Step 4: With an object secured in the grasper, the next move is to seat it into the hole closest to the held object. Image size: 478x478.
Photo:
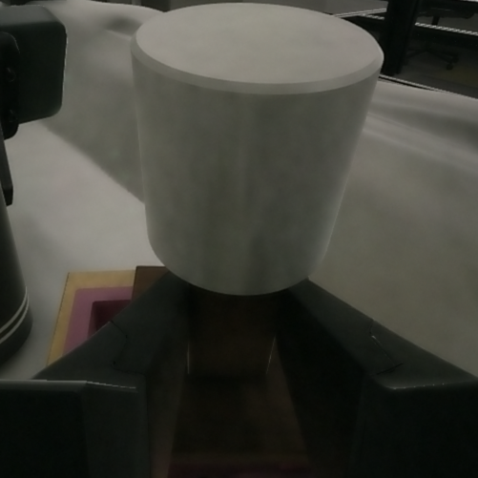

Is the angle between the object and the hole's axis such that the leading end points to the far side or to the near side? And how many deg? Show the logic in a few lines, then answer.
If it were straight, the object would be seen about 38° from end-on
It's seen about 31° from end-on
Its top leans 38 - 31 = 7° to the near side, so its leading end points to the far side
So: far side, 7 degrees
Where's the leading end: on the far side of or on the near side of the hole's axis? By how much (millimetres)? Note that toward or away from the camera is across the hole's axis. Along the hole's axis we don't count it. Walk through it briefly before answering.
Leading end at [224, 355], hole at [183, 369]
Gap along the axis ≈ 5.8 mm
Pushed straight in, it lands at [222, 367]
Its miss has a component of 5.5 px to the far side
Scale that way ≈ 2.78 px/mm
Offset = 5.5 / 2.78 = 2.0 mm
So: far side, 2.0 mm
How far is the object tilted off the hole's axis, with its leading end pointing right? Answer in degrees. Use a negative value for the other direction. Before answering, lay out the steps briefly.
Leading end at [224, 355]
50 mm back along its center line: [235, 239]
If it were straight, that would be at [239, 222]
The difference has a component of 4.1 px left
At about 4.23 px/mm, that's 4.1 / 4.23 = 1.0 mm
Its top leans asin(1.0 / 50) = 1° that way, so its leading end points right
So: +1
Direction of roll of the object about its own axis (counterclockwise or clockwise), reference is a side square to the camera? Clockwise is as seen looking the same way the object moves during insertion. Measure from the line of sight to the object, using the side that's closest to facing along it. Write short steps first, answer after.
Across its leading end, its midline runs from [126, 355] to [321, 356]
Square to the camera, that would run from [129, 343] to [323, 368]
So it's rolled about 8° counterclockwise
So: counterclockwise
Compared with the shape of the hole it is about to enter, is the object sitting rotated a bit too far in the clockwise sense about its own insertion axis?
Yes
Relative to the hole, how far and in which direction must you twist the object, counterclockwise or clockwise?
Twist it 6° counterclockwise.
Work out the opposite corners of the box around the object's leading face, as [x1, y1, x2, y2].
[110, 278, 348, 465]
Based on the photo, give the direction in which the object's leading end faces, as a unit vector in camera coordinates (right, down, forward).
[-0.02, 0.77, 0.64]
